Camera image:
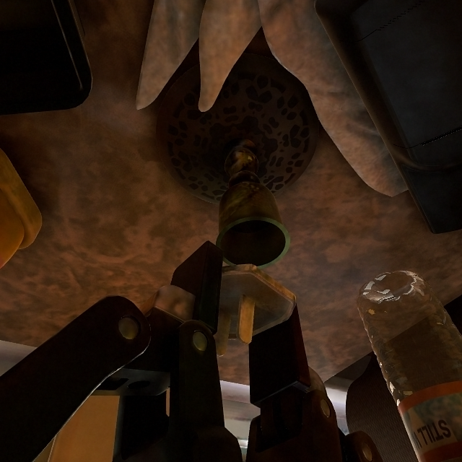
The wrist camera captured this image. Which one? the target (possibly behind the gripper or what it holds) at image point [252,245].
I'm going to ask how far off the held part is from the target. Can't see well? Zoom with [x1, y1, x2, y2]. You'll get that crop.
[100, 170, 340, 410]
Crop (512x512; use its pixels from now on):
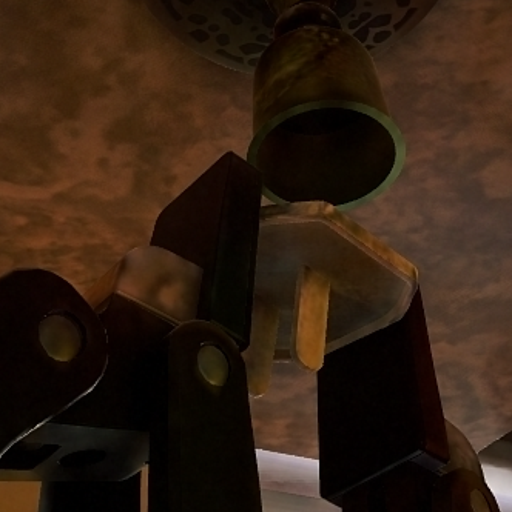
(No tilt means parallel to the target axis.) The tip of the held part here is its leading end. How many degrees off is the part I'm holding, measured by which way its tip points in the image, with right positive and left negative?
9°
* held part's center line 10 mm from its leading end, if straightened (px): (293, 332)
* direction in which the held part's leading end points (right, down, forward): [0.11, -0.66, 0.75]
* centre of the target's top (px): (325, 161)
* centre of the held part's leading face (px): (289, 281)
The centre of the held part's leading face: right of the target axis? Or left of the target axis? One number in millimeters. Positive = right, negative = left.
-9
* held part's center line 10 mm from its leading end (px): (283, 331)
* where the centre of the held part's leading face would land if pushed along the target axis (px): (283, 201)
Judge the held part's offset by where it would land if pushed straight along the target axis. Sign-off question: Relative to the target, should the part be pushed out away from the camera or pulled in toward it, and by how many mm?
In toward the camera, 10 mm
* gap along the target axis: 19 mm
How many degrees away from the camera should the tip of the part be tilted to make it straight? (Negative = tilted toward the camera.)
-2°
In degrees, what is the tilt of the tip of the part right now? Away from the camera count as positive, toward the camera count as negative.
+2°
